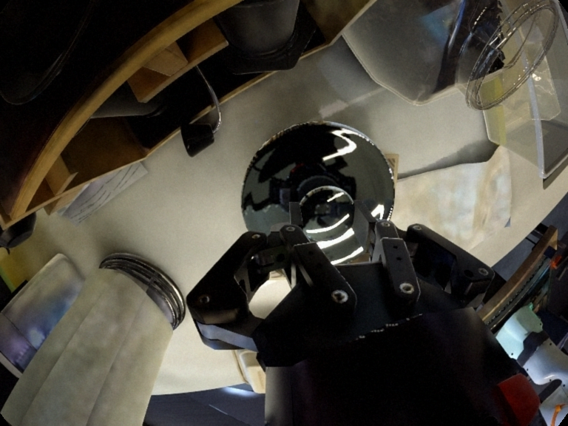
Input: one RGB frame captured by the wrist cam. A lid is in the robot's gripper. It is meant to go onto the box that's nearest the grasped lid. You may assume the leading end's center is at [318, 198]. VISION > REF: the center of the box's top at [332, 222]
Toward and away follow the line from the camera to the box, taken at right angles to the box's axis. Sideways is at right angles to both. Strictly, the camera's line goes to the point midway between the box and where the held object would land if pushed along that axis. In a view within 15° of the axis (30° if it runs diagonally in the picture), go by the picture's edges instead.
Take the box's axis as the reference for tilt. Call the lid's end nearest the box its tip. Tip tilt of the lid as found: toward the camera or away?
As found, the tip is tilted 2° away from the camera.
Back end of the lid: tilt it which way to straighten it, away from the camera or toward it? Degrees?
Away from the camera, 2°
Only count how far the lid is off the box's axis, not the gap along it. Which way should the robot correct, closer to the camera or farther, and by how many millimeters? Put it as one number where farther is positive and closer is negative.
+34.1 mm
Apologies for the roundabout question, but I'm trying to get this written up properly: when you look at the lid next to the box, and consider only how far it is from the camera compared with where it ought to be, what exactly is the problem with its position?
It's too close to the camera
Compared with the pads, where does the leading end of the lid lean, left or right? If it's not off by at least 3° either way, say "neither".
neither
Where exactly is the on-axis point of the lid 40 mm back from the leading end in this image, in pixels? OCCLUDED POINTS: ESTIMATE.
[327, 215]
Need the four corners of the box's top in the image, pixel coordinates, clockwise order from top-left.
[257, 156], [399, 154], [383, 270], [267, 281]
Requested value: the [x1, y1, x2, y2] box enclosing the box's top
[257, 154, 399, 281]
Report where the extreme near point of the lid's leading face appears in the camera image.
[278, 131]
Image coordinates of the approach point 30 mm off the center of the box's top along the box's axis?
[340, 236]
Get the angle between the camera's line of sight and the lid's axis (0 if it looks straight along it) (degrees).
20°
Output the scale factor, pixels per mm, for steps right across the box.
1.0
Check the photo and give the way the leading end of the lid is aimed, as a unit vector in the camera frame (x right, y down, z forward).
[-0.01, -0.36, 0.93]
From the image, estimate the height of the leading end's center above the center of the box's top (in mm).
14.5 mm
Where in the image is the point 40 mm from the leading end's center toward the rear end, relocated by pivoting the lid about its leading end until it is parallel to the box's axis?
[329, 216]
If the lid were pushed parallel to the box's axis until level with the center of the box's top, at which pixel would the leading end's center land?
[315, 193]
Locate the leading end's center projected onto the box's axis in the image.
[335, 228]
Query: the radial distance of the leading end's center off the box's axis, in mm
34.1 mm
